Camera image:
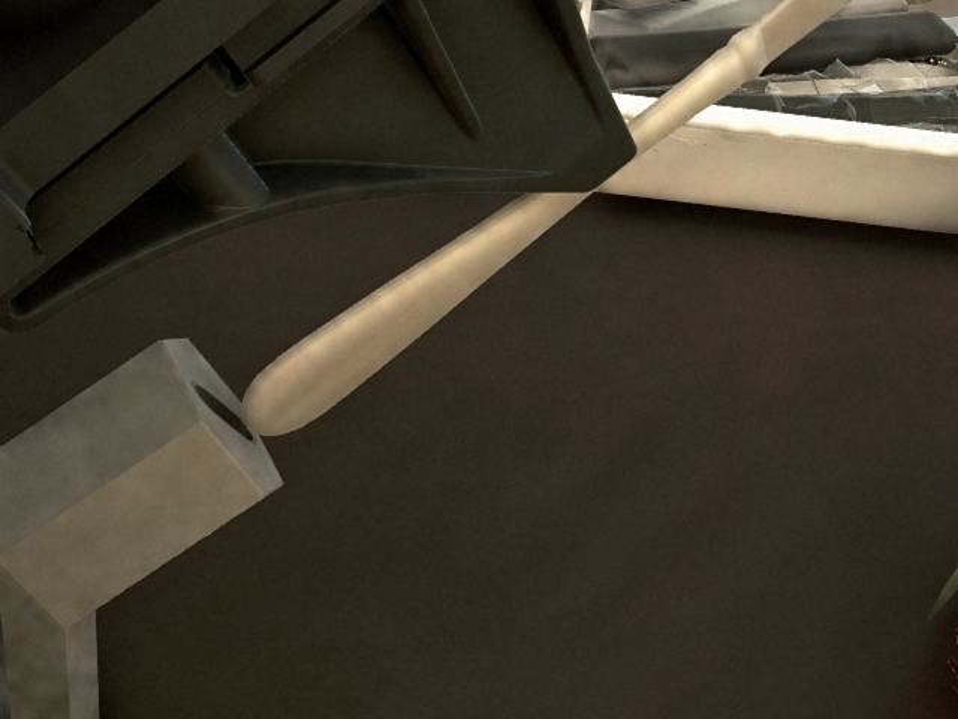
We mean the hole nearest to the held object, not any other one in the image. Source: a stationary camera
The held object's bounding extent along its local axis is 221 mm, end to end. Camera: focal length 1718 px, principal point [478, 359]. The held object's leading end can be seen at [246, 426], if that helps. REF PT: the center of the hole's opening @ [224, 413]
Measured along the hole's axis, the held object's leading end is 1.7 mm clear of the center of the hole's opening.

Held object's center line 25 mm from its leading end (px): [357, 344]
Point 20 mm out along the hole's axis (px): [316, 352]
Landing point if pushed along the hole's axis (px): [239, 431]
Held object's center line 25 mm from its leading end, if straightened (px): [360, 350]
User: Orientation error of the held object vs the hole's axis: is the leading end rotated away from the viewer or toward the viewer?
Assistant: Toward
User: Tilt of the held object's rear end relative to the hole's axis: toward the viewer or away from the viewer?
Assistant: Away
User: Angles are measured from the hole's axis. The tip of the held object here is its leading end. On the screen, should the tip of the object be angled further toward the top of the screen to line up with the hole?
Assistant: Yes
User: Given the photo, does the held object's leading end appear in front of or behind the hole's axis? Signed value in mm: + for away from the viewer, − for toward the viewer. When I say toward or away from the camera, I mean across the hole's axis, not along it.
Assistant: 2
